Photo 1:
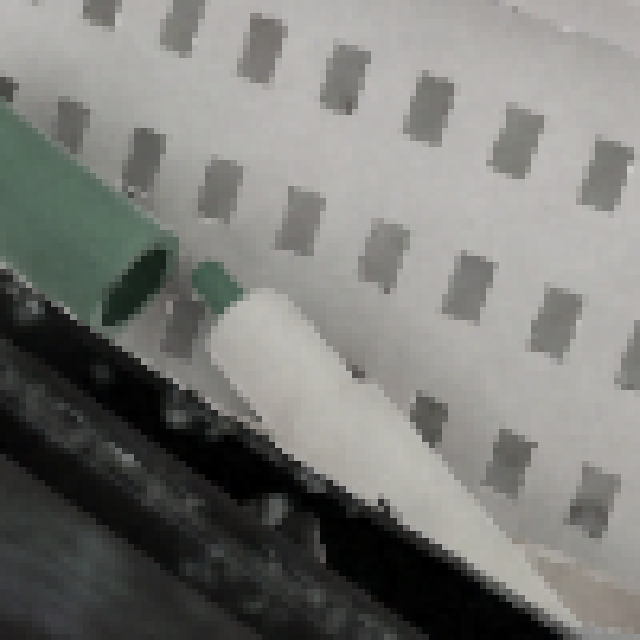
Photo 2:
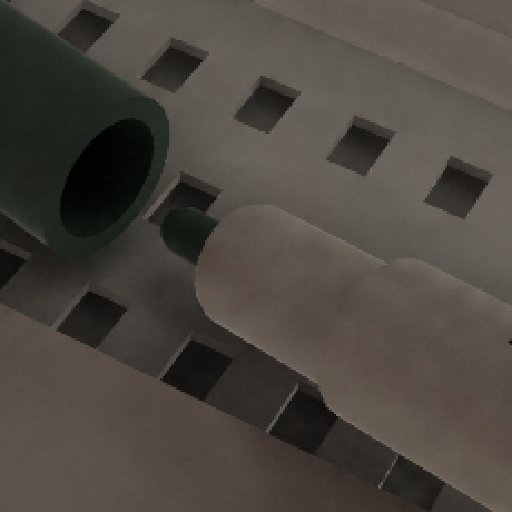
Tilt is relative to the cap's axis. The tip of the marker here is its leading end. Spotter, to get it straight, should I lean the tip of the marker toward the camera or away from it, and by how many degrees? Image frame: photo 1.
Toward the camera, 11°

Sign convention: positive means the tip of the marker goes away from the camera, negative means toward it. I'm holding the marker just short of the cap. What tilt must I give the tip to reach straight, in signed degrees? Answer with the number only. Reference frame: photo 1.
-11

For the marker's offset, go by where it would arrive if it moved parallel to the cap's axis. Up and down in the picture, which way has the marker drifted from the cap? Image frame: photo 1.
Up

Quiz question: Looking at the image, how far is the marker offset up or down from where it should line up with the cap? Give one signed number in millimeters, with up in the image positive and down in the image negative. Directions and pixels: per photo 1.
+5.8 mm

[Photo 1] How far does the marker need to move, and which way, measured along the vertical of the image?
5.8 mm toward the bottom

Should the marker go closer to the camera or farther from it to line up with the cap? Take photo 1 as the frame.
Closer

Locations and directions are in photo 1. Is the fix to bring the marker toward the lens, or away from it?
Toward the lens, 3.1 mm.

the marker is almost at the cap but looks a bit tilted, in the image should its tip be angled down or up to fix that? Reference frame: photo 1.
its tip should be angled down.

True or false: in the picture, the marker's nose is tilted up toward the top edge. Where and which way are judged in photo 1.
True

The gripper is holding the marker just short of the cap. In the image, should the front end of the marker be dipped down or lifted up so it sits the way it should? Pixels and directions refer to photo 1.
down
